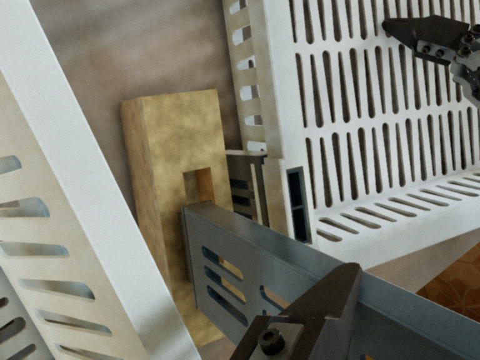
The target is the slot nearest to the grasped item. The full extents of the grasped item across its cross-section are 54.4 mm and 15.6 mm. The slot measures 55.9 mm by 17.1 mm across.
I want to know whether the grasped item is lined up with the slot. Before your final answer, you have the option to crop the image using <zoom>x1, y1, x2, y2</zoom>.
<zoom>90, 90, 360, 360</zoom>
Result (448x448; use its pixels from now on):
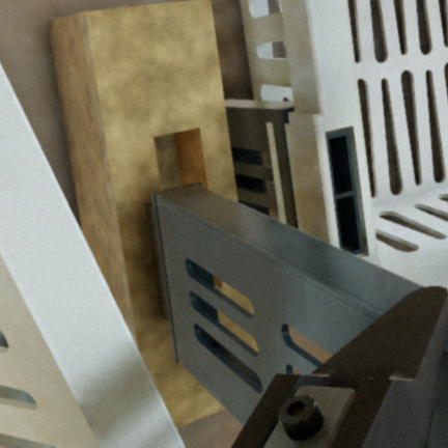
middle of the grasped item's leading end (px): (165, 256)
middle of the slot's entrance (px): (188, 214)
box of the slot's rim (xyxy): [153, 127, 222, 301]
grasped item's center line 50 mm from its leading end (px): (230, 303)
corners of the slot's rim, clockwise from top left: (153, 136), (199, 127), (222, 287), (177, 301)
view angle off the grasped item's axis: 26.1°
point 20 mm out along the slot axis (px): (217, 222)
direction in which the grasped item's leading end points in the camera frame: [-0.45, -0.14, 0.88]
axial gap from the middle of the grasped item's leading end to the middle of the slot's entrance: 2.0 mm
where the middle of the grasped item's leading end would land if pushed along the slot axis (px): (162, 255)
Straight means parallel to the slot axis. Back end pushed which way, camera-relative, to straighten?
Away from the camera.
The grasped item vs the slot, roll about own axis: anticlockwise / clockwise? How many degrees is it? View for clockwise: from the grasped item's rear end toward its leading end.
anticlockwise, 0.8°
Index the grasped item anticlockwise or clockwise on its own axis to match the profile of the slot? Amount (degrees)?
clockwise, 0.8°
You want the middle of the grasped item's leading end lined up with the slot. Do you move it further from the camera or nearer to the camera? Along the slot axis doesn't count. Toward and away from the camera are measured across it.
further
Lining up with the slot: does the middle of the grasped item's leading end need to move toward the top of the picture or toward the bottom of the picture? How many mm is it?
up, 15.6 mm
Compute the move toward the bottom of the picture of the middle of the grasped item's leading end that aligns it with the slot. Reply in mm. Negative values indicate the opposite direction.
-15.6
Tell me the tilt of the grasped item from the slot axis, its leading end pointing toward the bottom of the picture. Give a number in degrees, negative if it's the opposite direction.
-5.9
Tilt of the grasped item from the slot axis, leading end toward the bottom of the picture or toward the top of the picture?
up
